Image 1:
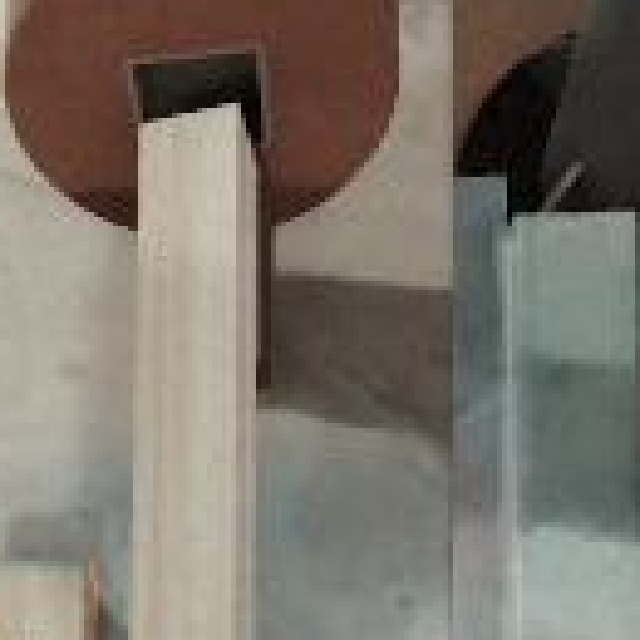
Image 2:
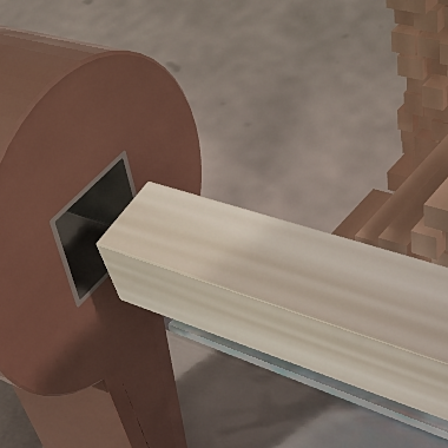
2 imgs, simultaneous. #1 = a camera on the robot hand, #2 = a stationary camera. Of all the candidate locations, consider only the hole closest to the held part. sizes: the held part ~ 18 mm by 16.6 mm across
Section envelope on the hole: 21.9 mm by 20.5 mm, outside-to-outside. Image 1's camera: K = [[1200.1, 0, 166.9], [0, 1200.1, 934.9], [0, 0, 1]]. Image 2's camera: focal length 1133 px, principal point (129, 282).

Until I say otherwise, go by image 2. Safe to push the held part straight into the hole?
Not yet. Twist the held part 7.3 degrees clockwise, as seen from its rear end. Then push it straight in.
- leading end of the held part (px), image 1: (200, 148)
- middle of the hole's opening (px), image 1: (200, 105)
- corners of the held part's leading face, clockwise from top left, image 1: (139, 122), (239, 102), (258, 172), (165, 190)
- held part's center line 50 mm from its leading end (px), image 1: (197, 406)
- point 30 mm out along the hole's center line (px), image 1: (199, 257)
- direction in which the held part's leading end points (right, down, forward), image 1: [0.02, -0.99, 0.12]
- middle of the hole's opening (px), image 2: (101, 229)
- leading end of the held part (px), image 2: (133, 240)
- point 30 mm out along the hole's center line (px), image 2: (224, 268)
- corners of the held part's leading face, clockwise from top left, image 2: (148, 180), (169, 237), (119, 300), (94, 243)
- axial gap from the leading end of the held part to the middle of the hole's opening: 8.3 mm
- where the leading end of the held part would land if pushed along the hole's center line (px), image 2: (101, 230)
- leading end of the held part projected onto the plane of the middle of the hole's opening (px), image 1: (200, 106)

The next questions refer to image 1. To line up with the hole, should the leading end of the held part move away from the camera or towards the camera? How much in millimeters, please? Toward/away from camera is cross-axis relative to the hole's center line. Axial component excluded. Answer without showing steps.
towards, 0.3 mm
